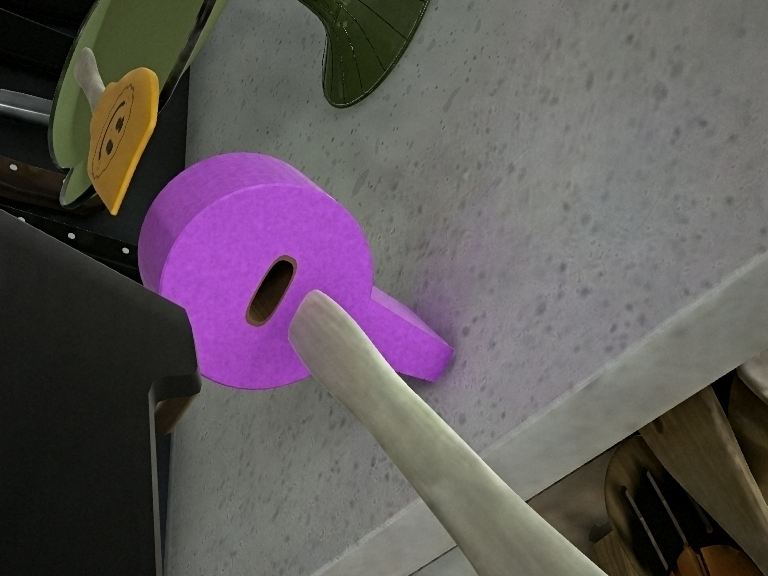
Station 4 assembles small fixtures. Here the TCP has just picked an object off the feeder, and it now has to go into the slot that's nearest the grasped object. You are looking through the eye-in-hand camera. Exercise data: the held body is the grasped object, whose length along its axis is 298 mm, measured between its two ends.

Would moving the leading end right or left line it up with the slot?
Left
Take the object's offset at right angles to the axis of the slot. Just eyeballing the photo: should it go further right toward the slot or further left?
It should go further left.
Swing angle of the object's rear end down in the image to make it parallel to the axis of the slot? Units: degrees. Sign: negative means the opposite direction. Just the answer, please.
6.1
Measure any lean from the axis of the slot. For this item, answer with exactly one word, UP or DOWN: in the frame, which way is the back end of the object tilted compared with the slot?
UP
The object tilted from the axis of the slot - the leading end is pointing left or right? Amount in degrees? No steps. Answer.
Right, 3.5°
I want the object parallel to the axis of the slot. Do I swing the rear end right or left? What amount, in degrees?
Right, 3.5°
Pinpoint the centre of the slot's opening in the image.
(271, 291)
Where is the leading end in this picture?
(302, 312)
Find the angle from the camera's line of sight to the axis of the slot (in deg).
27.1°
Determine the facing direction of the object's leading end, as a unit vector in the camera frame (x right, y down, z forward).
[-0.33, -0.27, 0.91]
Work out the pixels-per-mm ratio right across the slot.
3.0
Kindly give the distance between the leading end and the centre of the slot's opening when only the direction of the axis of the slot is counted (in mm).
19 mm
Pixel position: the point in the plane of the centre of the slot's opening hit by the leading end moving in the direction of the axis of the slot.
(284, 290)
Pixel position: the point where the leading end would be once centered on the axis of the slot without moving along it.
(288, 313)
